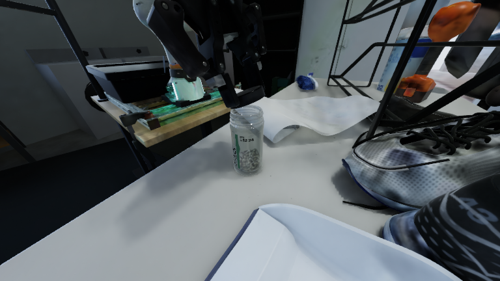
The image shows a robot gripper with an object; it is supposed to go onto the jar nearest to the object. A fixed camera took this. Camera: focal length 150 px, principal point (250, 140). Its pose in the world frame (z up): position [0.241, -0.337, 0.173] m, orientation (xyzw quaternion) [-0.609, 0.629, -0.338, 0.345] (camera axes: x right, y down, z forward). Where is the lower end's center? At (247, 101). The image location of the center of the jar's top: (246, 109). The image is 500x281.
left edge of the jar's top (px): (230, 110)
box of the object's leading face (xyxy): [230, 94, 265, 109]
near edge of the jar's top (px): (246, 116)
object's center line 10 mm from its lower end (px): (244, 94)
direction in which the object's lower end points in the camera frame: [0.35, 0.85, 0.39]
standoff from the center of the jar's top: 8.8 mm
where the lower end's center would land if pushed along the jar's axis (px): (247, 107)
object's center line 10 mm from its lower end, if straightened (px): (247, 94)

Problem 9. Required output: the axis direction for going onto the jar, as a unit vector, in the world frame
[0.00, 0.00, -1.00]

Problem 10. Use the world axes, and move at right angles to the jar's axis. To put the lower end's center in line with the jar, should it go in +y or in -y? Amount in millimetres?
1.9 mm +y

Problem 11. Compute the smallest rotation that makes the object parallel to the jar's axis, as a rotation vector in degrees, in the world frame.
[19, -8, 0]

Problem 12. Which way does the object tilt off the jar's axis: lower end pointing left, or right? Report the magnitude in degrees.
19° right

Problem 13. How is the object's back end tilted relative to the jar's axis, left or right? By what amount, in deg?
19° left

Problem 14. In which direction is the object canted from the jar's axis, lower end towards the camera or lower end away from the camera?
towards

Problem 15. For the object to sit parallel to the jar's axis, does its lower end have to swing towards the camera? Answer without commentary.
no

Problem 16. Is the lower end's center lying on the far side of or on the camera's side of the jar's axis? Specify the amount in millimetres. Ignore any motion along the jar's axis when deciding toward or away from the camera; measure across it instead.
Unclear from this view: somewhere between 7.0 mm to the camera's side and 9.0 mm to the far side. A closer look or another angle would help.

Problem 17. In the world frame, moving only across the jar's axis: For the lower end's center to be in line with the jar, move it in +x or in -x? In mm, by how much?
Unclear from this view: probably between 12.0 mm -x and 4.0 mm +x. A closer look or another angle would help.
